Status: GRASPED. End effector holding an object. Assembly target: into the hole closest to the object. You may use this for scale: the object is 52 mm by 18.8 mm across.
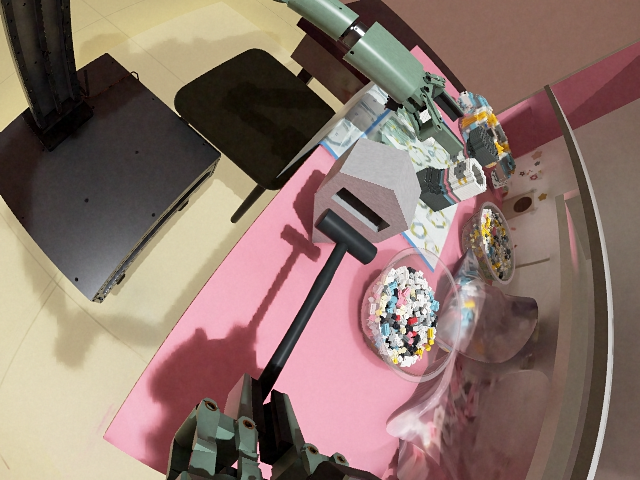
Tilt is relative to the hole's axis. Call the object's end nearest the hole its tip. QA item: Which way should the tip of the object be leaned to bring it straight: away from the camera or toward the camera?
The tip should be leaned 3.7° away from the camera.
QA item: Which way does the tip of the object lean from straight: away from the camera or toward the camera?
The tip leans 3.7° toward the camera.
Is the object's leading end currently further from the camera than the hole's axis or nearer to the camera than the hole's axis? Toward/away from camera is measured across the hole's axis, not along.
nearer
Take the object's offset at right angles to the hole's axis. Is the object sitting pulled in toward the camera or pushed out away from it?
Pulled in toward the camera, 17 mm.
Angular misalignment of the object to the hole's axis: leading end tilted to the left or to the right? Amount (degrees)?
2.4° right
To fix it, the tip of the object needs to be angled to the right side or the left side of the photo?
It needs to be angled to the left side.
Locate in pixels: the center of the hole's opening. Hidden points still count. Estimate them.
[360, 211]
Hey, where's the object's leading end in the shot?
[351, 228]
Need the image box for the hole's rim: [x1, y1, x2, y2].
[330, 186, 391, 233]
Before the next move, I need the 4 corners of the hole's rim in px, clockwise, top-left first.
[330, 197], [343, 186], [391, 225], [375, 233]
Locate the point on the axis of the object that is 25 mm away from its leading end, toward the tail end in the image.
[338, 253]
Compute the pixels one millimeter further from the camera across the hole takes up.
0.7
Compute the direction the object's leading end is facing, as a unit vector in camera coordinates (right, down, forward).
[0.46, -0.78, 0.42]
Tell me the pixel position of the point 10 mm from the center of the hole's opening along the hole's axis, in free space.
[357, 219]
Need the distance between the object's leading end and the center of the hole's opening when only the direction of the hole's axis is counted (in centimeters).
3.2
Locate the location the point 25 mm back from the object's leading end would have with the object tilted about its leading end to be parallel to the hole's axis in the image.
[339, 253]
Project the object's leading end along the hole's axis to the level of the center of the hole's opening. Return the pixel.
[365, 200]
